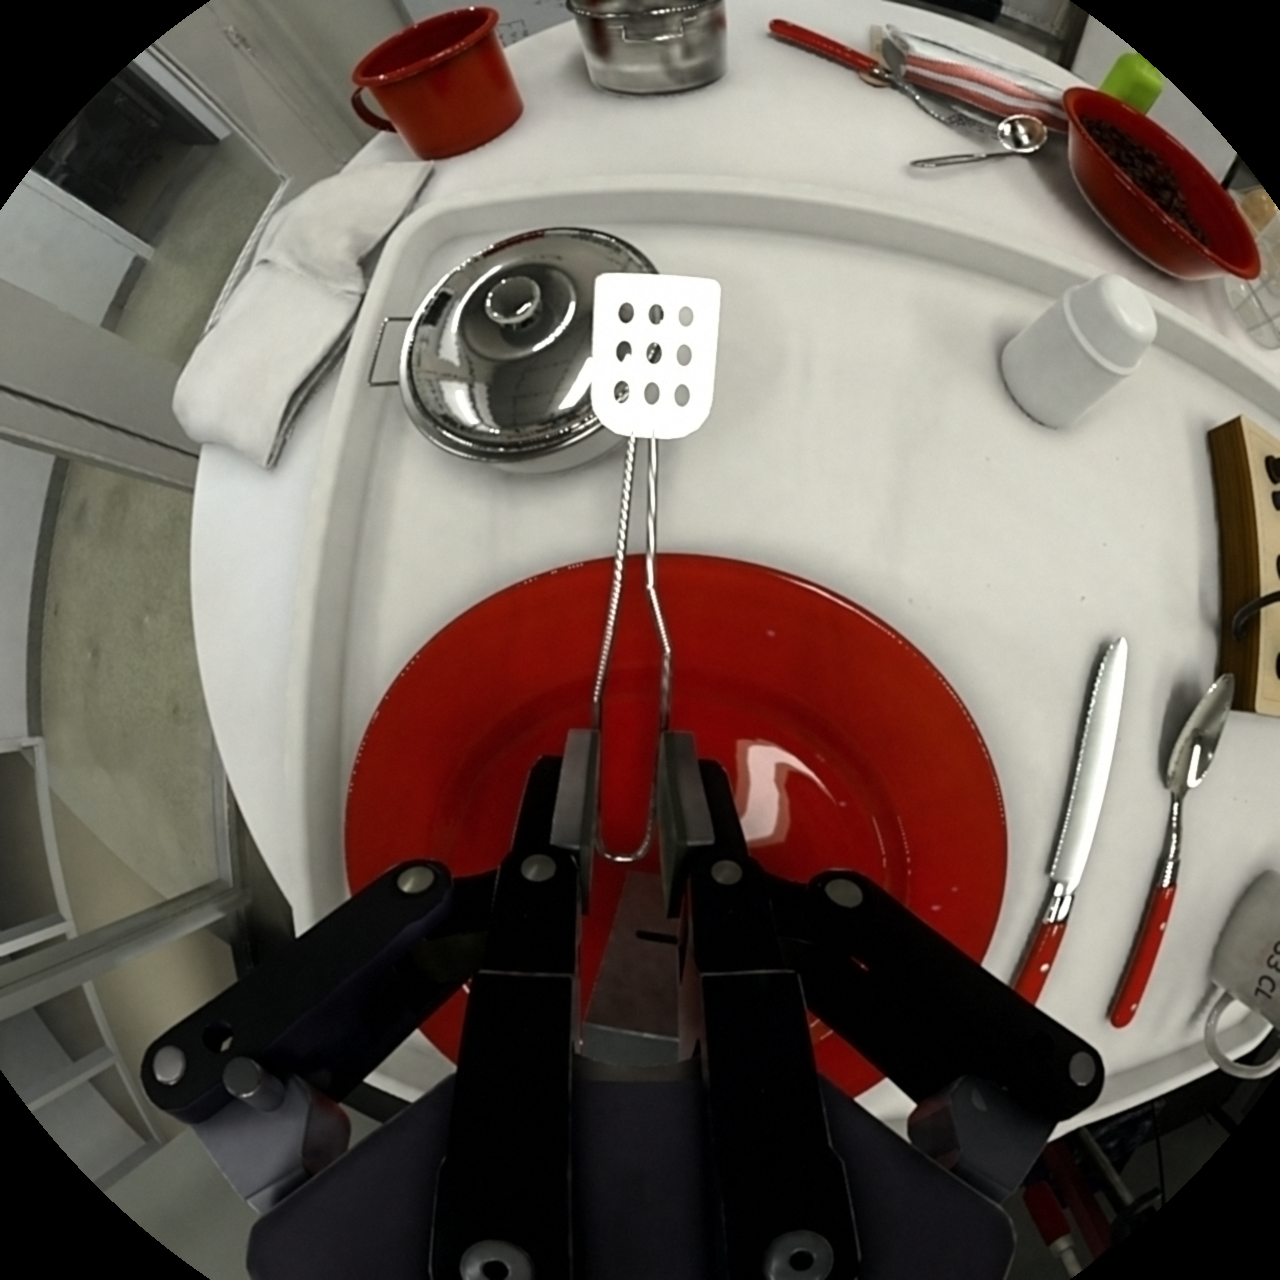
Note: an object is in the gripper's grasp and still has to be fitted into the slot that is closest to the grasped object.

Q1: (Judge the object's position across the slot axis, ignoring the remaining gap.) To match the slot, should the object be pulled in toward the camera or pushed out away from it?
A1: Pulled in
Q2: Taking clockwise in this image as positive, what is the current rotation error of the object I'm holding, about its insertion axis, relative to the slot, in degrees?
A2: -9.9°
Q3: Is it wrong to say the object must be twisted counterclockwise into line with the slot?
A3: Yes
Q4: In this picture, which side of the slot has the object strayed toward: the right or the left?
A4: It has strayed toward the left.
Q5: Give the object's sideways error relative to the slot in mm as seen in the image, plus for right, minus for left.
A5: -14 mm
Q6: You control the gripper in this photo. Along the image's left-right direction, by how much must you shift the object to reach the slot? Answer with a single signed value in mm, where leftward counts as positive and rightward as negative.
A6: -14 mm
